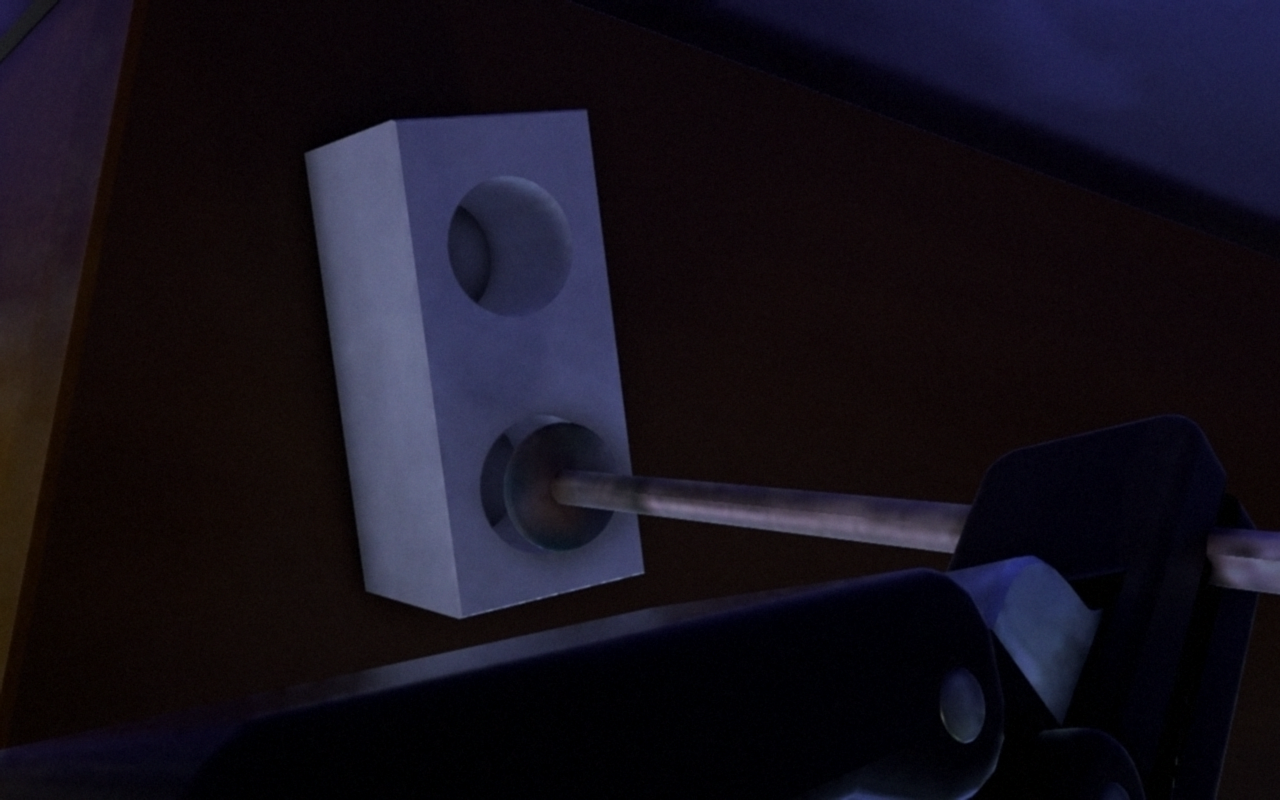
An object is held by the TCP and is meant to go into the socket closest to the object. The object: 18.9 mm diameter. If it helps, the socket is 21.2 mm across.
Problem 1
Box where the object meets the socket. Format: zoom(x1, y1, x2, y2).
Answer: zoom(320, 170, 950, 800)
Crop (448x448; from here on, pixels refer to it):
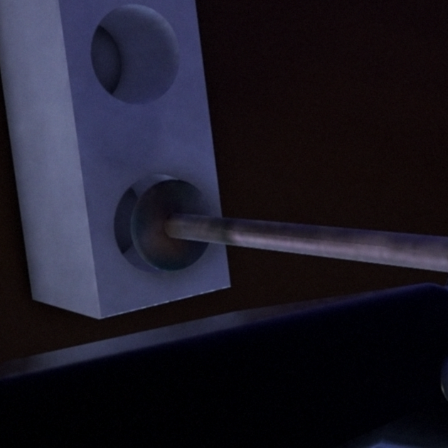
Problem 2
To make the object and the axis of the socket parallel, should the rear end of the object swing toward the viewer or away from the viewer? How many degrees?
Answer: Toward, 1.4°
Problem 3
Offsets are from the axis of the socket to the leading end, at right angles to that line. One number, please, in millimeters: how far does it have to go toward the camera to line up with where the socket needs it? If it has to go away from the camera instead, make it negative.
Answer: -2.0 mm
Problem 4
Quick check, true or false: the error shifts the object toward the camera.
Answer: True
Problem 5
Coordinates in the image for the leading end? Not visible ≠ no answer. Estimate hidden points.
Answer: [170, 224]
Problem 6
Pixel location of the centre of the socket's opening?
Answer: [158, 223]
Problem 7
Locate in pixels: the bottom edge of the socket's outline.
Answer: [152, 273]
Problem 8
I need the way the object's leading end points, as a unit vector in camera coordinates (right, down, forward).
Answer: [-0.55, -0.01, 0.84]
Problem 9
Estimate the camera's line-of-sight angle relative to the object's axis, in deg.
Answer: 30.5°
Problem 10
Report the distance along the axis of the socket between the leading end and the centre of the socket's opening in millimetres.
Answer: 8.8 mm
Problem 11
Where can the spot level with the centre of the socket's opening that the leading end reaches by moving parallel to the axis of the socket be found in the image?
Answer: [150, 222]
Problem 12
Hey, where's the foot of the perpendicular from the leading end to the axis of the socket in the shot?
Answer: [178, 226]
